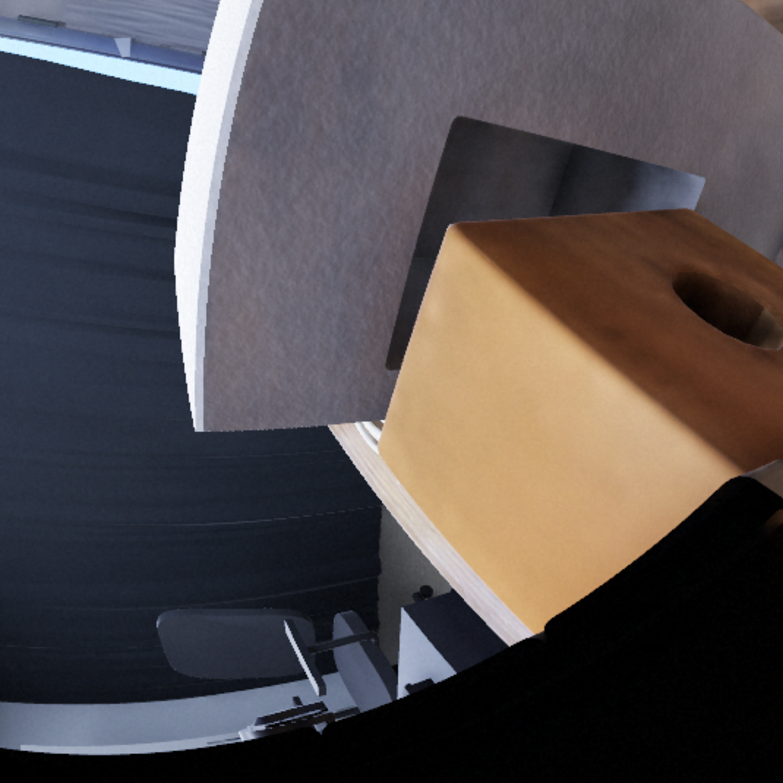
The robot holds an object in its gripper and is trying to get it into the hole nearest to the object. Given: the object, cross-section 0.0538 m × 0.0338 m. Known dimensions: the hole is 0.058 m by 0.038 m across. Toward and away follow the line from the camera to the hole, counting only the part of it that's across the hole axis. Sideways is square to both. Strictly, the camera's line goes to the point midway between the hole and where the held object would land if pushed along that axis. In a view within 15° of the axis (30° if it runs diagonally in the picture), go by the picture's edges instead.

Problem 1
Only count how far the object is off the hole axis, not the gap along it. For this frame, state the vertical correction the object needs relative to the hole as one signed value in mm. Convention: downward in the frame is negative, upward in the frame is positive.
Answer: +8 mm
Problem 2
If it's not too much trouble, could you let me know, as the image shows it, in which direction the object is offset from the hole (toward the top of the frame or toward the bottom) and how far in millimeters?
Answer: Toward the bottom of the frame, 8 mm
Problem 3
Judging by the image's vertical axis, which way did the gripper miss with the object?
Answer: Down
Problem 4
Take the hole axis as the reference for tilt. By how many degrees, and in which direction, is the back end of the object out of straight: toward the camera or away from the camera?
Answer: 13°, away from the camera
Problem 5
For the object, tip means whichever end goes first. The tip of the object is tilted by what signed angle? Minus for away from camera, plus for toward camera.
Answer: +13°
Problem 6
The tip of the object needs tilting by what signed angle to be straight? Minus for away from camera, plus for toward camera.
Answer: -13°
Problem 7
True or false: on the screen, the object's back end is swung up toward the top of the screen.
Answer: False
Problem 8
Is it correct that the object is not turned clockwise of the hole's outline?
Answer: Yes
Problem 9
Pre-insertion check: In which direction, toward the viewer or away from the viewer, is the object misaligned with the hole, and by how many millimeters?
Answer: Toward the viewer, 7 mm
